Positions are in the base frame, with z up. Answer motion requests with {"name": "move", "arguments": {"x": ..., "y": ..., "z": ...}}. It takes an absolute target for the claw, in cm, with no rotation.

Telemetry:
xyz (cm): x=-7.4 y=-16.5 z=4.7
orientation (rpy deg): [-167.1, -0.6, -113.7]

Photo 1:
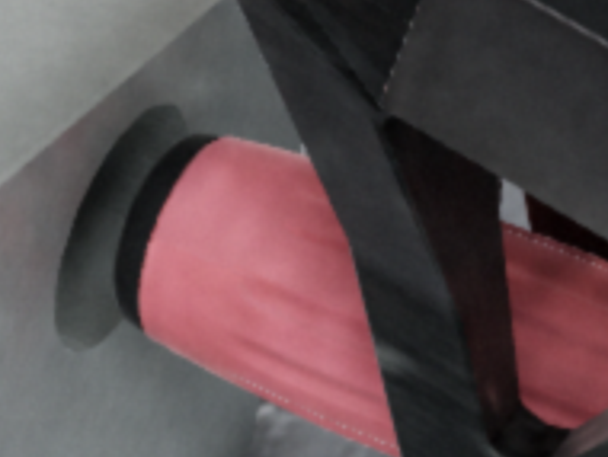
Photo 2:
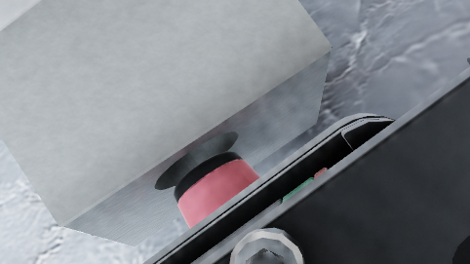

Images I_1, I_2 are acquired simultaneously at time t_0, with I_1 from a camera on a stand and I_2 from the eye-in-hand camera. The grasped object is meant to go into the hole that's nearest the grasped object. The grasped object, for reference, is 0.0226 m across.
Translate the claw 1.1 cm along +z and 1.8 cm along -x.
{"name": "move", "arguments": {"x": -9.2, "y": -16.5, "z": 5.8}}
